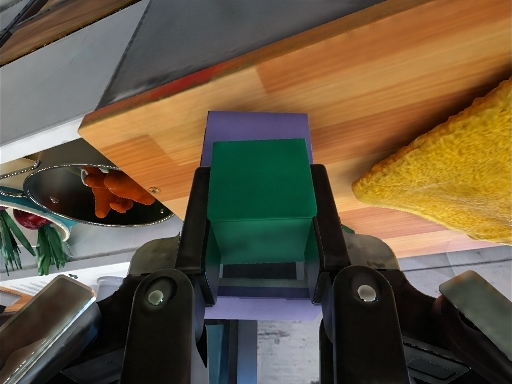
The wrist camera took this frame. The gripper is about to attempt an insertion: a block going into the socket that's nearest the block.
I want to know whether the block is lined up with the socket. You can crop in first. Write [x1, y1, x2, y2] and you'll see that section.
[160, 160, 340, 340]
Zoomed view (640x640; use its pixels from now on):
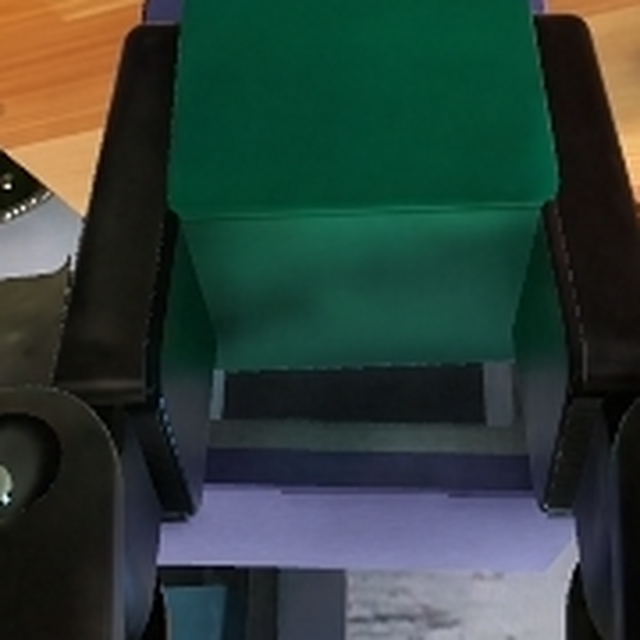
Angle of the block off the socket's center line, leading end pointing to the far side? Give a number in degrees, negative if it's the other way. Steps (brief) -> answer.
If it were straight, the block would be seen about 28° from end-on
It's seen about 29° from end-on
Its back end leans 29 - 28 = 1° to the far side, so its leading end points to the near side
So: -1
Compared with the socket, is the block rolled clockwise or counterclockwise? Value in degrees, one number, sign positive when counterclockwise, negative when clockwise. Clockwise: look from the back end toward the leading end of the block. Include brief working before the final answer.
Across its leading end, its midline runs from [220, 238] to [506, 228]
Matched to the socket, that would run from [221, 233] to [506, 232]
So it's rolled about 2° counterclockwise
So: 2
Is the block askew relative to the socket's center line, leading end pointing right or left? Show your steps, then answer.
Leading end at [363, 233]
20 mm back along its center line: [359, 119]
If it were straight, that would be at [372, 124]
The difference has a component of 13.5 px left
At about 11.5 px/mm, that's 13.5 / 11.5 = 1.2 mm
Its back end leans asin(1.2 / 20) = 3° that way, so its leading end points right
So: Right
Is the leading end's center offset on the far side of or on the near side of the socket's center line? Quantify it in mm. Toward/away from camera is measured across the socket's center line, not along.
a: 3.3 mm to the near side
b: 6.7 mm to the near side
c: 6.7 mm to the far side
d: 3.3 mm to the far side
d
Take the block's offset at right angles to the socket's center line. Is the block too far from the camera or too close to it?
Too far from the camera, by 3.3 mm.
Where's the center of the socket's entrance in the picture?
[360, 280]
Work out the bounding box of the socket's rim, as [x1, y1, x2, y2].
[204, 155, 514, 425]
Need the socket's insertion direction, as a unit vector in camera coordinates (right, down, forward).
[-0.02, 0.56, 0.82]
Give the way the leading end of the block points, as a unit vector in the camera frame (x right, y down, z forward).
[0.03, 0.58, 0.81]
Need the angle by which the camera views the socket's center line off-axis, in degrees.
26
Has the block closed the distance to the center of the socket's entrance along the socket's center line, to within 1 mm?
No
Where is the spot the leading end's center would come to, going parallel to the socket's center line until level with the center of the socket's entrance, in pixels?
[361, 252]
